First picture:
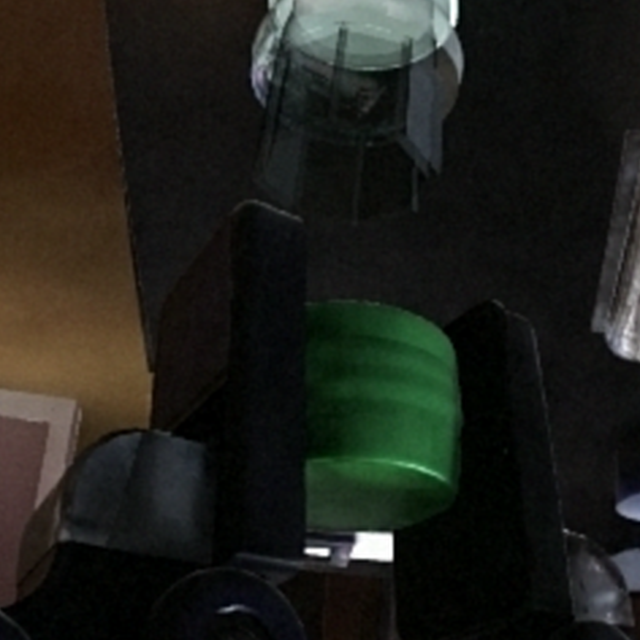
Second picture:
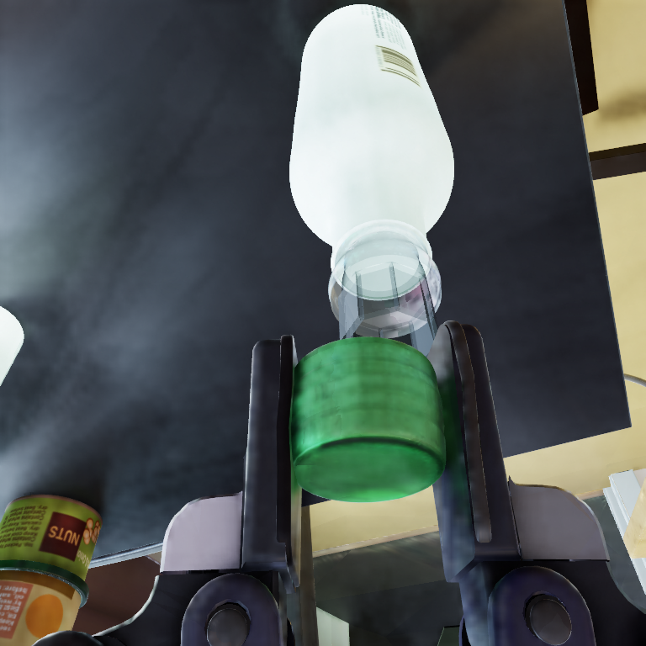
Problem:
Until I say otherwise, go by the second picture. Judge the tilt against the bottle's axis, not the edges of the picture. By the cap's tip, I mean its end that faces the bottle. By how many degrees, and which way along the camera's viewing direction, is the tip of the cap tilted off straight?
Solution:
6° toward the camera
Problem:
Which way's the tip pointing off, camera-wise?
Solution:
Toward the camera.
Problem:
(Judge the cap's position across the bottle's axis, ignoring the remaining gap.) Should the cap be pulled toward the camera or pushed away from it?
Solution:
pushed
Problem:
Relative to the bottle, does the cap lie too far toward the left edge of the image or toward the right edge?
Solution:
It lies too far toward the left edge.
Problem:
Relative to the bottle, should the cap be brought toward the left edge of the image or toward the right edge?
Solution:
It should be brought toward the right edge.
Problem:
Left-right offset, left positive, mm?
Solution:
6.1 mm
